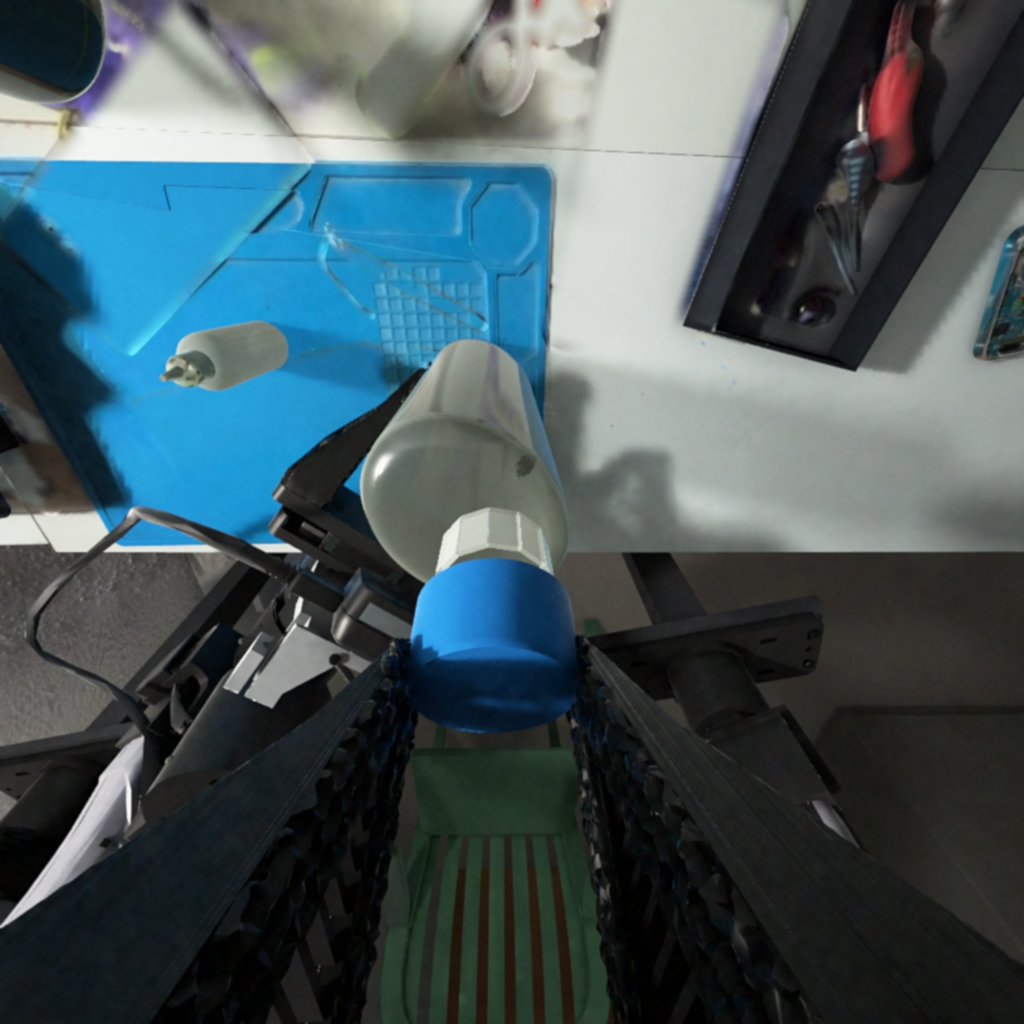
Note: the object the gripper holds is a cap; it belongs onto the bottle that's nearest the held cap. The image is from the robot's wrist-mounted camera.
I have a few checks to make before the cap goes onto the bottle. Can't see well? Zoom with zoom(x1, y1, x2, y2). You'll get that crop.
zoom(390, 490, 630, 730)
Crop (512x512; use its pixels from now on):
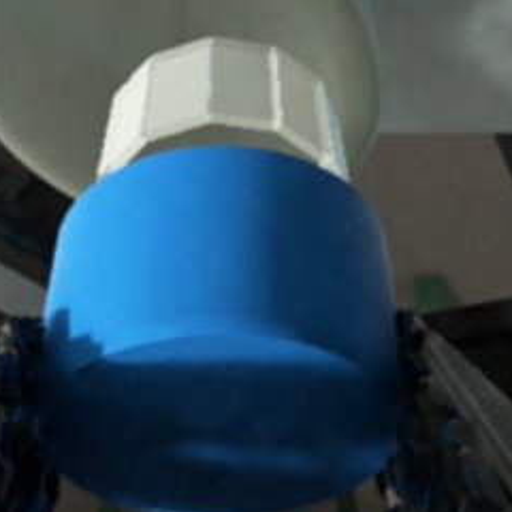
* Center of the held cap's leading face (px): (222, 259)
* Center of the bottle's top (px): (222, 222)
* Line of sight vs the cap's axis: 53°
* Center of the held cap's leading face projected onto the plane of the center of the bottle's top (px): (223, 222)
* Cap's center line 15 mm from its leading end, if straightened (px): (221, 363)

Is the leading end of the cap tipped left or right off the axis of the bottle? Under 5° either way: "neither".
neither

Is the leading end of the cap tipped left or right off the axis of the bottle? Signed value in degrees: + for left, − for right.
0

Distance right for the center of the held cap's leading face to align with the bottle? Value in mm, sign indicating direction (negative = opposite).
-0.1

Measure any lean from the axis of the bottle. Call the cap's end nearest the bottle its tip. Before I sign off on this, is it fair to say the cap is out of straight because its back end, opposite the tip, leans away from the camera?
Yes
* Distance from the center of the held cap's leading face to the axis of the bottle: 0.1 mm
